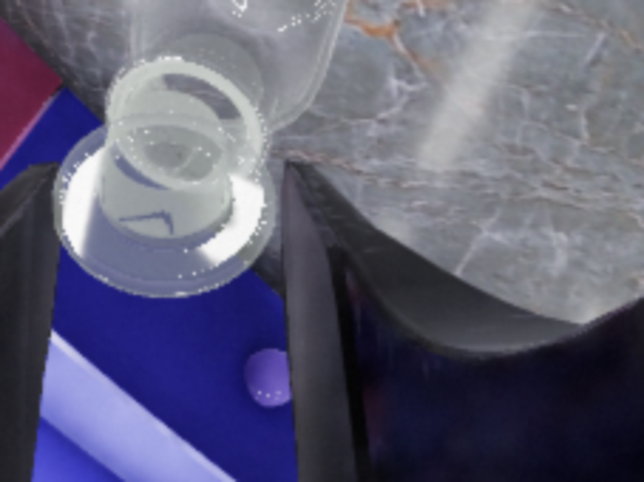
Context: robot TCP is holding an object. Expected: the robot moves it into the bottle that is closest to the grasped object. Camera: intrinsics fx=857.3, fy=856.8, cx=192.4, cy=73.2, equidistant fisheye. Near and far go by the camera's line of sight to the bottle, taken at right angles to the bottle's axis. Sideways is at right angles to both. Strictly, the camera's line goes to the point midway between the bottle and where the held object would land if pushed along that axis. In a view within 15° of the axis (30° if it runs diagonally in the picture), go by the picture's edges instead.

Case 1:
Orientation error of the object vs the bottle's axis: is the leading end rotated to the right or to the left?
left
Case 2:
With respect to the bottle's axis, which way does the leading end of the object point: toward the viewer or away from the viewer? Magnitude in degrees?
away, 12 degrees
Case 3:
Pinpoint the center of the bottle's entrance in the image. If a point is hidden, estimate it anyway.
[184, 129]
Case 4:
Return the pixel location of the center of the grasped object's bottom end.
[166, 141]
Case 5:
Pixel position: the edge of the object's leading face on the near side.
[188, 93]
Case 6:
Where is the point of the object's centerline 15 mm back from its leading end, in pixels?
[164, 187]
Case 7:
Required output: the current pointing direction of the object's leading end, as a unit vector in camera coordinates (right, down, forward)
[-0.01, -0.46, 0.89]
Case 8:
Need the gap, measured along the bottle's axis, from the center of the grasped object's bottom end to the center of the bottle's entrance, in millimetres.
5.6 mm
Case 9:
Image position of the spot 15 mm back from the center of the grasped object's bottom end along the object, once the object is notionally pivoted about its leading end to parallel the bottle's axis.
[139, 190]
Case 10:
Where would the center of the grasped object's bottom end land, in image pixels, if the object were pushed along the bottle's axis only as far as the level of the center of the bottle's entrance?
[175, 125]
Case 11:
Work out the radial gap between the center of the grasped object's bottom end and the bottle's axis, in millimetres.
2.0 mm
